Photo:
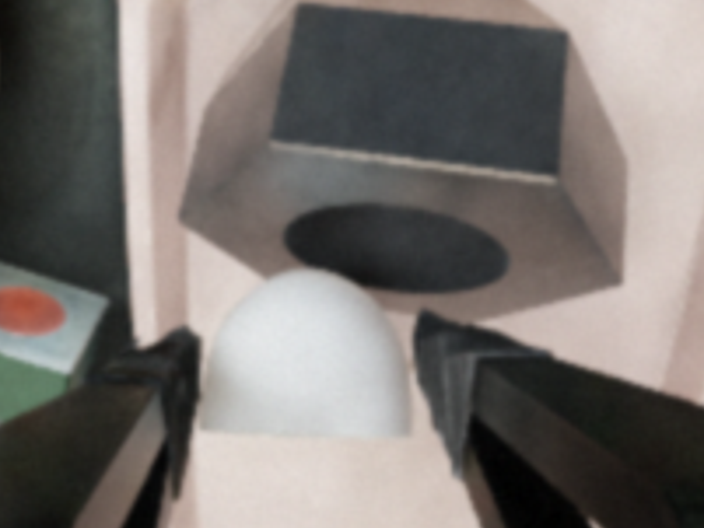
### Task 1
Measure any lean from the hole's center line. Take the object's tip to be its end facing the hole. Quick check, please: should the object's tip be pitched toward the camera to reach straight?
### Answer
No
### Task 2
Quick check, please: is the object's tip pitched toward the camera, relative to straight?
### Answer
Yes
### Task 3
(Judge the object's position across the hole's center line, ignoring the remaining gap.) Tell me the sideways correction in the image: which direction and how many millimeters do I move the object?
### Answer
Right, 14.7 mm
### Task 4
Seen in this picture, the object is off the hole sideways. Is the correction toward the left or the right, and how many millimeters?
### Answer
Toward the right, 14.7 mm
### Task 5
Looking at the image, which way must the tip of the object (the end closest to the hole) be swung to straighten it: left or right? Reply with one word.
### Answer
right
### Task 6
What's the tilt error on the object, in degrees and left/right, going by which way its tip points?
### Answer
7.8° left
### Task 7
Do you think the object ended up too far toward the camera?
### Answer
No
